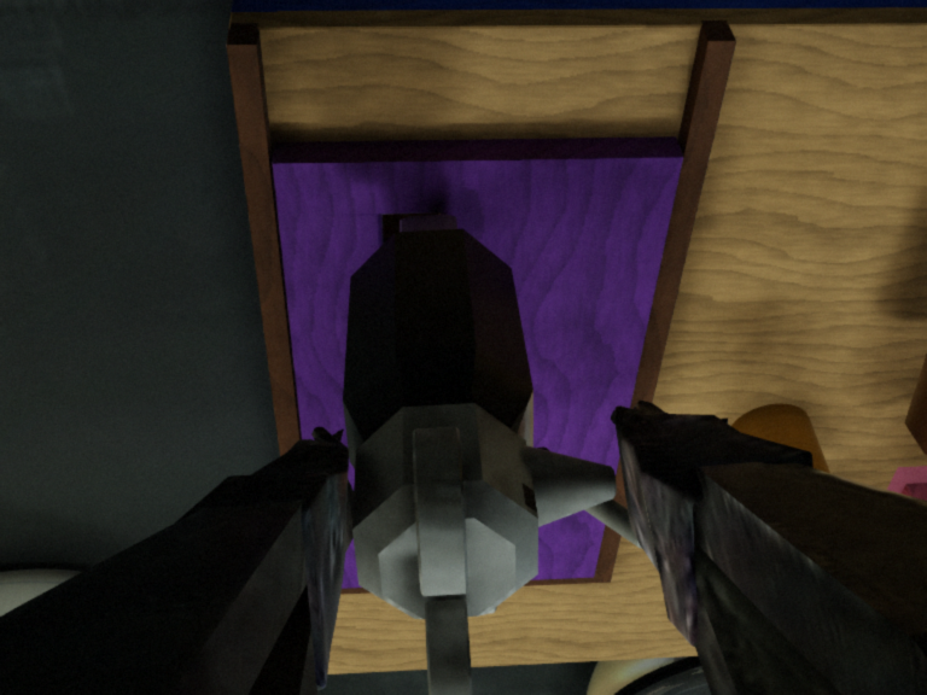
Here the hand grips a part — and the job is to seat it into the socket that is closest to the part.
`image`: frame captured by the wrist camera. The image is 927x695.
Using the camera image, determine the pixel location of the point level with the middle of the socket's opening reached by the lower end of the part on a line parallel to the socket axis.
(427, 220)
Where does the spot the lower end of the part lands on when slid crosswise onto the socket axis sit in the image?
(413, 251)
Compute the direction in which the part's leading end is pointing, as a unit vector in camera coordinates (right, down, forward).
[-0.05, -0.55, 0.83]
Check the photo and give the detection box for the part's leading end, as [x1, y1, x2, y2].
[405, 211, 451, 253]
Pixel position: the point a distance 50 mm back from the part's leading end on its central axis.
(437, 392)
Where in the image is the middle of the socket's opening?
(412, 239)
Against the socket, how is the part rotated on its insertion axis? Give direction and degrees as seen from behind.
Anticlockwise 3.2°
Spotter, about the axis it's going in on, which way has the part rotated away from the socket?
Counterclockwise
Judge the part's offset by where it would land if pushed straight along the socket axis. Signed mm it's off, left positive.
-3.2 mm
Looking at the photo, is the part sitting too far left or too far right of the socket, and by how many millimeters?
Too far right, 3.2 mm
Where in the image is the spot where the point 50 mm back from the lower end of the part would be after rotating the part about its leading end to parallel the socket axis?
(445, 444)
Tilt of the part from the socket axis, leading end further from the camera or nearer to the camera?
Further
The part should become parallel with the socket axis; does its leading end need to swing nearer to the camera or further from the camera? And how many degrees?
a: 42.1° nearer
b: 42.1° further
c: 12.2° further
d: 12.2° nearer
d
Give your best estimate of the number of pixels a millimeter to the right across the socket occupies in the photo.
5.4
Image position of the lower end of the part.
(428, 232)
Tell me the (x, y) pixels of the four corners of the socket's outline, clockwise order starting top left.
(380, 215), (444, 214), (442, 262), (381, 264)
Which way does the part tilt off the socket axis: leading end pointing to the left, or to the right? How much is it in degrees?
Right, 0.8°
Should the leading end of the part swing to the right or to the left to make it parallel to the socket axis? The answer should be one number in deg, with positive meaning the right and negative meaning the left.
-0.8
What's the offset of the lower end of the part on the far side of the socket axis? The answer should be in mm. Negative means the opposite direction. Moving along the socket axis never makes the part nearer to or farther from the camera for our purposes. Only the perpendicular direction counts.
-4.4
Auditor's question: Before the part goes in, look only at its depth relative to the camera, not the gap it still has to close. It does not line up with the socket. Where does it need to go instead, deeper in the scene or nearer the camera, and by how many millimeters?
Deeper in the scene, 4.4 mm
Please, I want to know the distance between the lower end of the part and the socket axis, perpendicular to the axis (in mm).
5.4 mm
